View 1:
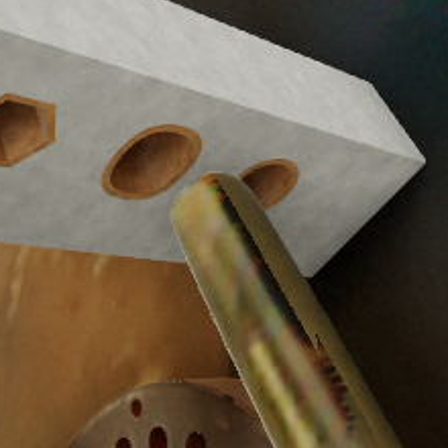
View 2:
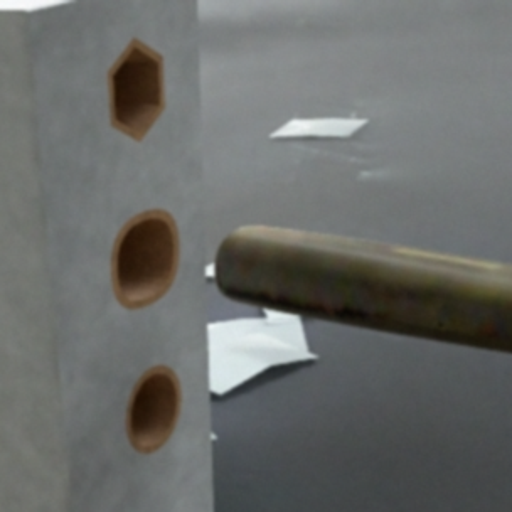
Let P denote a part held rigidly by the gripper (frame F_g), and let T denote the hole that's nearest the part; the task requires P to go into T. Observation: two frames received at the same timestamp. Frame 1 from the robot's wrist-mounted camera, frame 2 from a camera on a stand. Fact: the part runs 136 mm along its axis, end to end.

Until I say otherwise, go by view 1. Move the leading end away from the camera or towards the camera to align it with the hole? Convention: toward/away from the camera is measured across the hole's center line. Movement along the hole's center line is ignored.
away

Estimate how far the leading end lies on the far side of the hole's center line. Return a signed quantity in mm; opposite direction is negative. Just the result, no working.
-3.2

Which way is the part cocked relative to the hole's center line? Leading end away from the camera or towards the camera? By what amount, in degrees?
towards, 1 deg

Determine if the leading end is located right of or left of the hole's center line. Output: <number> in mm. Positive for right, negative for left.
+5.0

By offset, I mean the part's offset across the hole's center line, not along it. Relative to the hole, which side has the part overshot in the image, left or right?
Right

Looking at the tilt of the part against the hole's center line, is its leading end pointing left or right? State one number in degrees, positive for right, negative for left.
-1
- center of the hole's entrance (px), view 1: [152, 163]
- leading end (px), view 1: [202, 191]
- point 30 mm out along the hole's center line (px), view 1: [224, 320]
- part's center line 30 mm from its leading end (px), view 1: [292, 362]
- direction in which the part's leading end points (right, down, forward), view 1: [-0.46, -0.69, 0.56]
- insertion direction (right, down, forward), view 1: [-0.45, -0.69, 0.57]
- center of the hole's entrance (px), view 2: [146, 259]
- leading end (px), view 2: [229, 261]
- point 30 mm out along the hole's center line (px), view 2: [316, 286]
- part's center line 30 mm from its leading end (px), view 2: [412, 292]
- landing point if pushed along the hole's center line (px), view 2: [169, 252]
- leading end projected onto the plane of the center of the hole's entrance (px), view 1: [176, 138]

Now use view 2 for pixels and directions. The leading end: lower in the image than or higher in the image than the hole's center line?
higher

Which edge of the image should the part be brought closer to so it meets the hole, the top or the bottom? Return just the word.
bottom

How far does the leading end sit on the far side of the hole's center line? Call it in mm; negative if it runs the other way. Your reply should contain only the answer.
+5.7

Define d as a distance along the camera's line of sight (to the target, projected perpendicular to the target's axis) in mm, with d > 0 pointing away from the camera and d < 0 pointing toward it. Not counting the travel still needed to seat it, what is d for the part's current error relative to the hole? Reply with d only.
5.7
